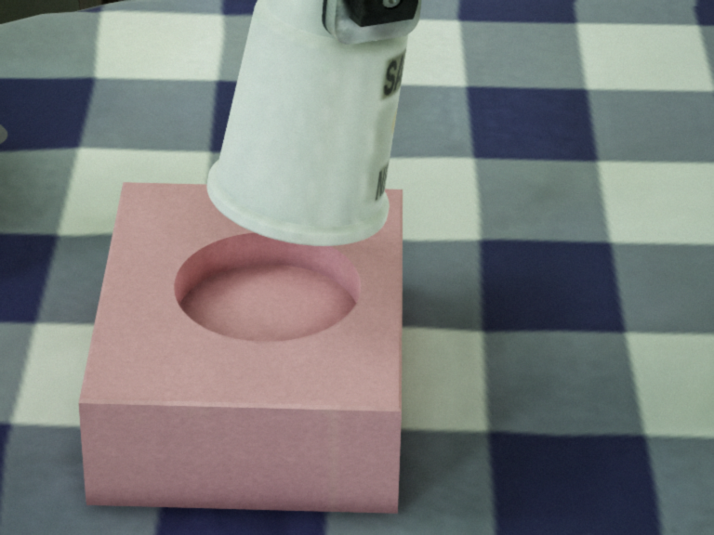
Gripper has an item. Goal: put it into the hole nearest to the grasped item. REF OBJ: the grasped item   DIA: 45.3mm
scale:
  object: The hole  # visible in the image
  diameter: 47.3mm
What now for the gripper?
Swing the item's upper end 10° left and 6° closer to the camera, pivoting on its leading end. Move the item 7.4 mm left and 2.3 mm closer to the camera. Then push it straight in.
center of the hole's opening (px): (267, 284)
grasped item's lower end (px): (297, 201)
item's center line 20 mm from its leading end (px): (310, 129)
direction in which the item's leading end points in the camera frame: [-0.18, 0.86, 0.48]
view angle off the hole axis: 54°
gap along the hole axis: 23.9 mm
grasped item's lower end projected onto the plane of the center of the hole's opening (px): (296, 279)
